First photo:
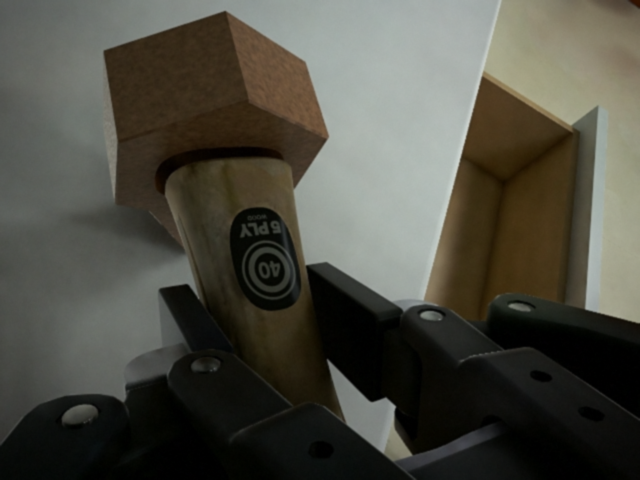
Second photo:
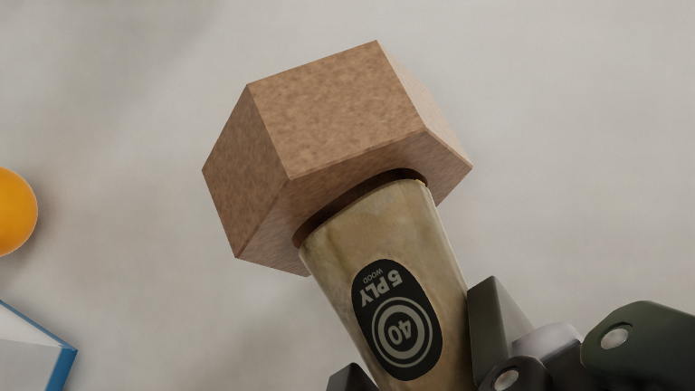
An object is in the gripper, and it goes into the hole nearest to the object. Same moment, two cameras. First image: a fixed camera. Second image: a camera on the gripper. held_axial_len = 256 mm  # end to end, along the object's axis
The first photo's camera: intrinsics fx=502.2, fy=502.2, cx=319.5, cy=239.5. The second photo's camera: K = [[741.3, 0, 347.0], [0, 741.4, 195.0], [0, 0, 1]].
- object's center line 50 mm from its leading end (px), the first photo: (268, 357)
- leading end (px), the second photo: (361, 217)

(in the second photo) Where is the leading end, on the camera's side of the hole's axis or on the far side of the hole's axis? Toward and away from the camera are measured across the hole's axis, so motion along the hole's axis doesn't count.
camera's side

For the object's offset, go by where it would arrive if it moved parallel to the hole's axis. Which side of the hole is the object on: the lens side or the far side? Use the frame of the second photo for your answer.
the lens side
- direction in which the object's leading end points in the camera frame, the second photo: [-0.40, -0.82, 0.41]
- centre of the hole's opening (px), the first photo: (221, 172)
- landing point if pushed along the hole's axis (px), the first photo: (226, 166)
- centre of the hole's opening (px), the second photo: (358, 212)
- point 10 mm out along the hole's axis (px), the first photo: (228, 204)
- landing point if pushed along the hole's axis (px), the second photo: (356, 207)
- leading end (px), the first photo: (229, 176)

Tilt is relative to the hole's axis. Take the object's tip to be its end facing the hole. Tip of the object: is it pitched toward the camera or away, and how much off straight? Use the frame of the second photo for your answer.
Toward, 2°

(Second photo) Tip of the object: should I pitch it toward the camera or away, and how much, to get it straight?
Away, 2°
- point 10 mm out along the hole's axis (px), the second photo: (375, 247)

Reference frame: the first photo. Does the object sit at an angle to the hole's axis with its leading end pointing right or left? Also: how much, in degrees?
right, 1 degree
